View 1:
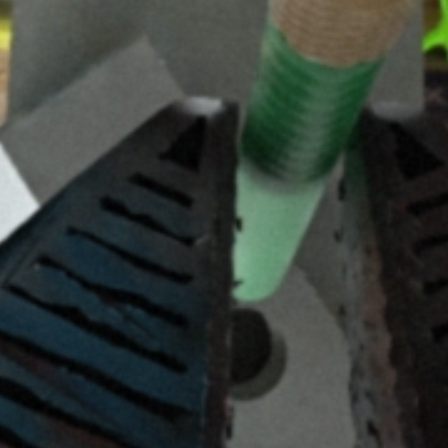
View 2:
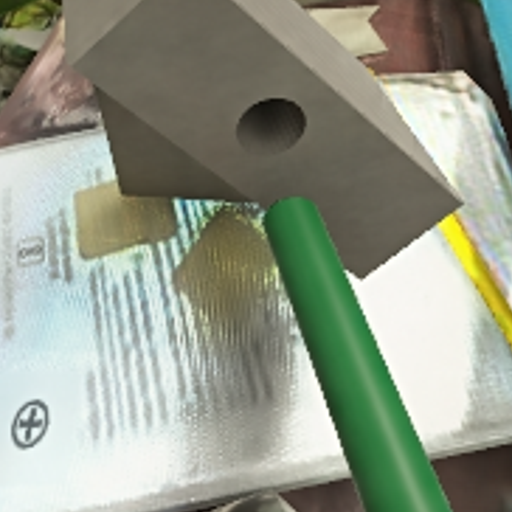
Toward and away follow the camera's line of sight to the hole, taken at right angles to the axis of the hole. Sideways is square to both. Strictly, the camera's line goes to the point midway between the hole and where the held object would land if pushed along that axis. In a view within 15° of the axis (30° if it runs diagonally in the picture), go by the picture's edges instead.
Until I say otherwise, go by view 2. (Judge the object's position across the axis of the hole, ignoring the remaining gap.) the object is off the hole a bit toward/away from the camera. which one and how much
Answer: away, 8 mm
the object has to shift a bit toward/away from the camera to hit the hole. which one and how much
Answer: toward, 8 mm
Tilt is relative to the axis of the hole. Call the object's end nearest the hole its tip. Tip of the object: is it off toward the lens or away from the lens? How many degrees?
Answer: Toward the lens, 7°
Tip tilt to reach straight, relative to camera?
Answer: 7° away from the camera.
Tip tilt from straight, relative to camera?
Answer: 7° toward the camera.
